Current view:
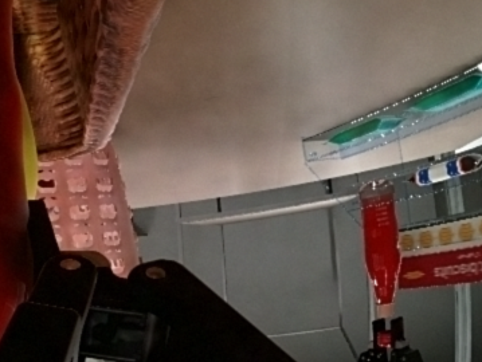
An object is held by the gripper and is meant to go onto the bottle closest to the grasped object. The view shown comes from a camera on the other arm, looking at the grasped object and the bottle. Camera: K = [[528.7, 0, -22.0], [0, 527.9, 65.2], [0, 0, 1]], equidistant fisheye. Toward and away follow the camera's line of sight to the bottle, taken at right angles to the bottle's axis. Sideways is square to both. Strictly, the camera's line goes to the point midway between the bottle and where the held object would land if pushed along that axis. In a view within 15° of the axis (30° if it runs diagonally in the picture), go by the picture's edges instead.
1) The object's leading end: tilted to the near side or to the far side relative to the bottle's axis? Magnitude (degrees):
Far side, 3°
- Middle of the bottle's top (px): [385, 316]
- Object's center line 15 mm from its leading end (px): [387, 342]
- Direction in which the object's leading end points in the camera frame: [0.02, -0.92, 0.38]
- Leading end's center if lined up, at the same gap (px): [385, 332]
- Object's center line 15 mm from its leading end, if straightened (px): [387, 342]
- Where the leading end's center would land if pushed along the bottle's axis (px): [387, 315]
